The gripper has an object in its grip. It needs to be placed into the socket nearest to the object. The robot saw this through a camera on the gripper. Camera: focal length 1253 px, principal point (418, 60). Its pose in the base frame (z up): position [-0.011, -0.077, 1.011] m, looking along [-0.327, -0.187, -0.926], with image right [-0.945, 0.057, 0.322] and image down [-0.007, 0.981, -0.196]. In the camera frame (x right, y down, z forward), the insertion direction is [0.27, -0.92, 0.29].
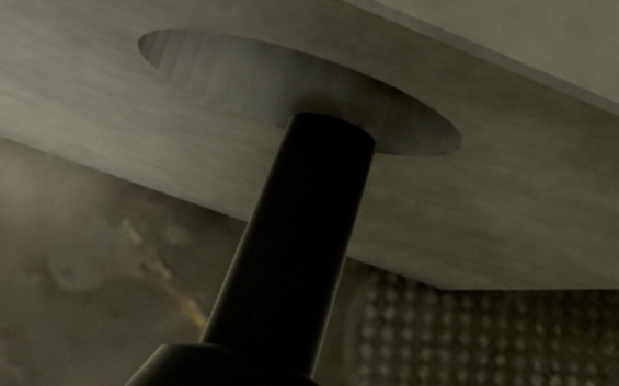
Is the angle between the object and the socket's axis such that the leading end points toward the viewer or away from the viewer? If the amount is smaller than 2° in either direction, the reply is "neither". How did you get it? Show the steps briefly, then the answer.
Leading end at (333, 132)
10 mm back along its center line: (293, 249)
If it were straight, that would be at (295, 252)
The difference has a component of 1.7 px toward the viewer
At about 1.59 px/mm, that's 1.7 / 1.59 = 1.1 mm
Its back end leans asin(1.1 / 10) = 6° that way, so its leading end points away from the viewer
So: away
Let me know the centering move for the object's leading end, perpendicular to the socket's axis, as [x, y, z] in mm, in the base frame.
[3.2, -1.2, -0.2]
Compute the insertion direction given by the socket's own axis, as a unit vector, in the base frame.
[-0.35, -0.94, 0.00]
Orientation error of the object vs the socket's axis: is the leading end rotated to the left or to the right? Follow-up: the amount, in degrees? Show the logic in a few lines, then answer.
Leading end at (333, 132)
10 mm back along its center line: (293, 249)
If it were straight, that would be at (295, 252)
The difference has a component of 2.9 px to the left
At about 12.97 px/mm, that's 2.9 / 12.97 = 0.2 mm
Its back end leans asin(0.2 / 10) = 1° that way, so its leading end points to the right
So: 1° right
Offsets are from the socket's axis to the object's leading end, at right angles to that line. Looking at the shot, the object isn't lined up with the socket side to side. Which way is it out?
Right
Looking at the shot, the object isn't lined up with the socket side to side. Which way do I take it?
Left
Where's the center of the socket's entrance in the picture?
(300, 98)
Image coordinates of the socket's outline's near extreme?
(311, 54)
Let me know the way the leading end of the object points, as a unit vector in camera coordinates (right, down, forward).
[0.28, -0.88, 0.39]
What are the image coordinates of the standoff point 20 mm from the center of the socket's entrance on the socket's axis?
(220, 344)
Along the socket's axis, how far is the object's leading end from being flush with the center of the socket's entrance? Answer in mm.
1.8 mm
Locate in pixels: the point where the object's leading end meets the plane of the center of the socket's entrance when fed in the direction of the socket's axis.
(339, 112)
